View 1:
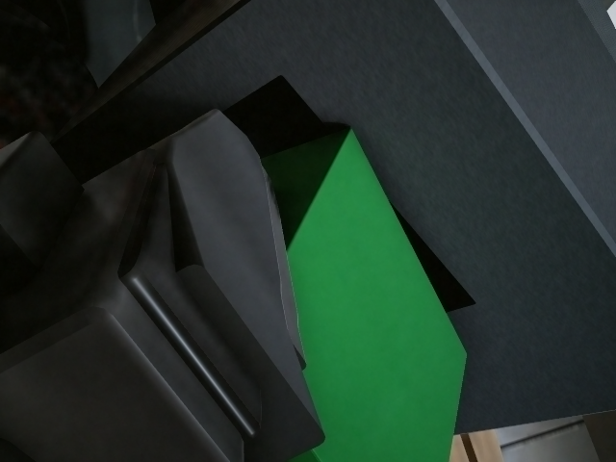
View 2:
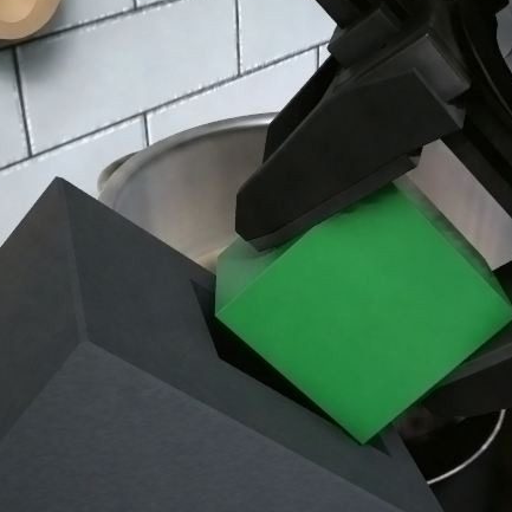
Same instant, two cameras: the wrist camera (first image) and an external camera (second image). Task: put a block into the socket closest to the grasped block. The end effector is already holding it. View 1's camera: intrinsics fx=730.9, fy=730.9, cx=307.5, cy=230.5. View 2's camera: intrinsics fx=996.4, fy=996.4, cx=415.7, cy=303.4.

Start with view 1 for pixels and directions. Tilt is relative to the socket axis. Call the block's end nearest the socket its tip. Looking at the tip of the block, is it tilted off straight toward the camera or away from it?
Away

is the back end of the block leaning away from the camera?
no

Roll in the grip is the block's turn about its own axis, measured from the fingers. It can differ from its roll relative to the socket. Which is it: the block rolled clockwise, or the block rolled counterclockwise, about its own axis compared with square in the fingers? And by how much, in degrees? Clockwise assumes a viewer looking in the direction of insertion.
clockwise, 2°

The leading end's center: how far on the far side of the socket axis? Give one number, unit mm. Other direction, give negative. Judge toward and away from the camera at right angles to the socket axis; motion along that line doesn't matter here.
0.4

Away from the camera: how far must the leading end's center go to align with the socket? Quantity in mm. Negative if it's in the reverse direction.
-0.4

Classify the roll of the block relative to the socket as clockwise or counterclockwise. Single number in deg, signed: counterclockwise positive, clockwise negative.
-10

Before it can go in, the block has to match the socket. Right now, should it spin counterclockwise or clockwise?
counterclockwise
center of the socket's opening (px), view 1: (301, 235)
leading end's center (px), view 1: (327, 270)
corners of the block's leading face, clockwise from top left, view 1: (182, 185), (351, 126), (467, 353), (308, 379)
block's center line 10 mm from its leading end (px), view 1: (306, 318)
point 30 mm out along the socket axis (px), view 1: (219, 417)
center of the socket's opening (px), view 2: (290, 367)
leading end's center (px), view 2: (288, 349)
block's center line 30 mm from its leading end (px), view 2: (408, 244)
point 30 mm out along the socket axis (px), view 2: (391, 249)
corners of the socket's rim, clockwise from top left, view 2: (189, 278), (345, 375), (392, 458), (219, 358)
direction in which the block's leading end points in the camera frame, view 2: [-0.75, 0.64, 0.17]
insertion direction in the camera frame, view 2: [-0.65, 0.75, 0.14]
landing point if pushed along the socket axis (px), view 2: (275, 363)
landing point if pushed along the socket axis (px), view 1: (334, 251)

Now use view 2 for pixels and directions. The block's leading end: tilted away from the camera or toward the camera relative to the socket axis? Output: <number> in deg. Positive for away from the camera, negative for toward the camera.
2

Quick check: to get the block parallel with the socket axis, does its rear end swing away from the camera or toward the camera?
away
